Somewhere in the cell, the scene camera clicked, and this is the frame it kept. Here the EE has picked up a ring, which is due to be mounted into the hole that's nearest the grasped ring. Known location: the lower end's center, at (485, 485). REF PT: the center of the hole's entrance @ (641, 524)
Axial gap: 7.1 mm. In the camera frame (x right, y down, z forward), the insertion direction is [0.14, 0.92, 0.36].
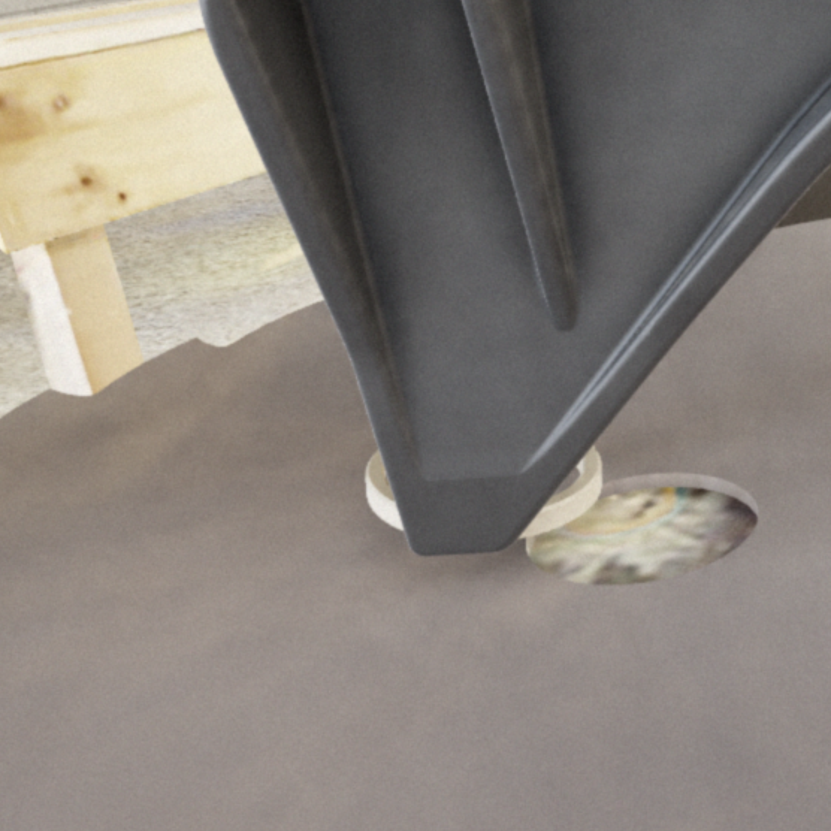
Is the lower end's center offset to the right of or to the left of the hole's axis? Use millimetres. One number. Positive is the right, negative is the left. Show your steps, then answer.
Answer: Lower end at (485, 485), hole at (641, 524)
Gap along the axis ≈ 7.1 mm
Pushed straight in, it lands at (495, 533)
Its miss has a component of 144.7 px to the left
Scale that way ≈ 7.62 px/mm
Offset = 144.7 / 7.62 = 19.0 mm
So: -19.0
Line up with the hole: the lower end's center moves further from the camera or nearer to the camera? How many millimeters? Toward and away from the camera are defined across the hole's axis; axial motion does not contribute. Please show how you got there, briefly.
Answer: Lower end at (485, 485), hole at (641, 524)
Gap along the axis ≈ 7.1 mm
Pushed straight in, it lands at (495, 533)
Its miss has a component of 19.7 px further from the camera
Scale that way ≈ 3.39 px/mm
Offset = 19.7 / 3.39 = 5.8 mm
So: nearer, 5.8 mm
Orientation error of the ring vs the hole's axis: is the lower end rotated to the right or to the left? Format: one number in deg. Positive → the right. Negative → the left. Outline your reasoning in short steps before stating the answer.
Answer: Lower end at (485, 485)
10 mm back along its center line: (483, 416)
If it were straight, that would be at (470, 415)
The difference has a component of 12.0 px to the right
At about 7.88 px/mm, that's 12.0 / 7.88 = 1.5 mm
Its top leans asin(1.5 / 10) = 9° that way, so its lower end points to the left
So: -9
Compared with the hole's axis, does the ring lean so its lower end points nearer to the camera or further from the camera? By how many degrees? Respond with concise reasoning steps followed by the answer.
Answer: If it were straight, the ring would be seen about 66° from end-on
It's seen about 63° from end-on
Its top leans 66 - 63 = 3° nearer to the camera, so its lower end points further from the camera
So: further, 3°
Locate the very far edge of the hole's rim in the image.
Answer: (626, 477)
